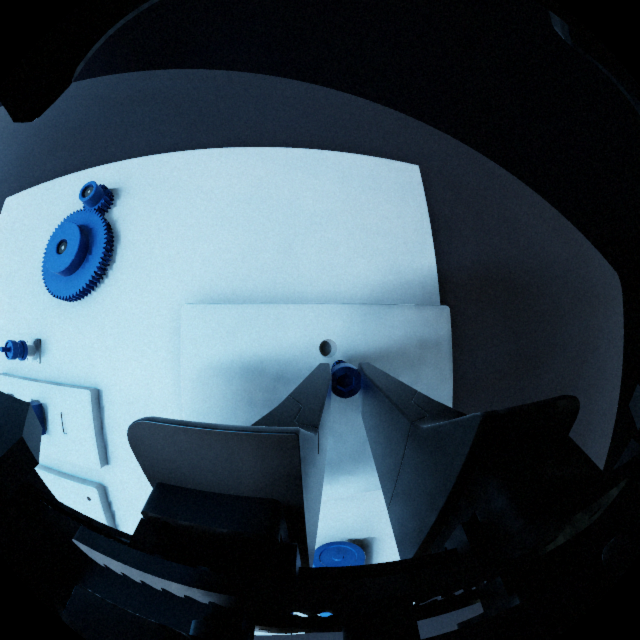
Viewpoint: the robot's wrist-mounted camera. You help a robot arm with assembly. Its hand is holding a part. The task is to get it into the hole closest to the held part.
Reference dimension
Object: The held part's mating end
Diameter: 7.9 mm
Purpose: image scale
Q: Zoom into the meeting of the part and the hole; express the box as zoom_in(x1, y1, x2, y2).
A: zoom_in(290, 300, 390, 400)
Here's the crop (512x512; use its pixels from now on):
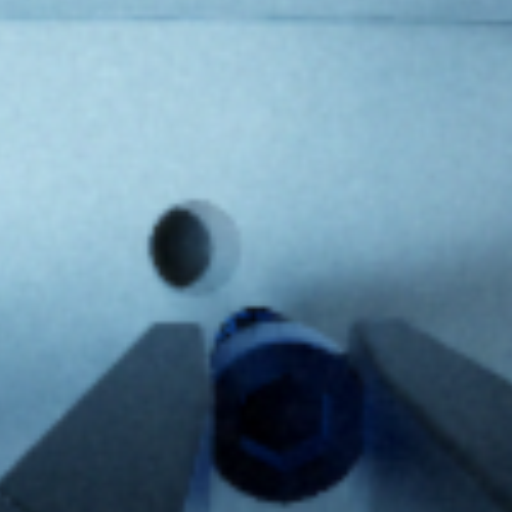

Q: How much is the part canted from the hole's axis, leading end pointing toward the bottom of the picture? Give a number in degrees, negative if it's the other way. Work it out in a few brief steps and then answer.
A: Leading end at (255, 348)
20 mm back along its center line: (276, 398)
If it were straight, that would be at (315, 363)
The difference has a component of 34.9 px toward the bottom of the picture
At about 12.8 px/mm, that's 34.9 / 12.8 = 2.7 mm
Its back end leans asin(2.7 / 20) = 8° that way, so its leading end points toward the top of the picture
So: -8

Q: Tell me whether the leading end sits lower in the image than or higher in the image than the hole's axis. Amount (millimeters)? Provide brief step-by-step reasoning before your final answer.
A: Leading end at (255, 348), hole at (196, 247)
Gap along the axis ≈ 9.2 mm
Pushed straight in, it lands at (233, 342)
Its miss has a component of 96.2 px toward the bottom of the picture
Scale that way ≈ 10.22 px/mm
Offset = 96.2 / 10.22 = 9.4 mm
So: 9.4 mm lower
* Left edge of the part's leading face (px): (212, 347)
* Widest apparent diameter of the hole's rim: 92 px
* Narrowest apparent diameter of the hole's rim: 90 px
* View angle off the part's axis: 12 deg
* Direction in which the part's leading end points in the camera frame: [-0.01, -0.02, 1.00]
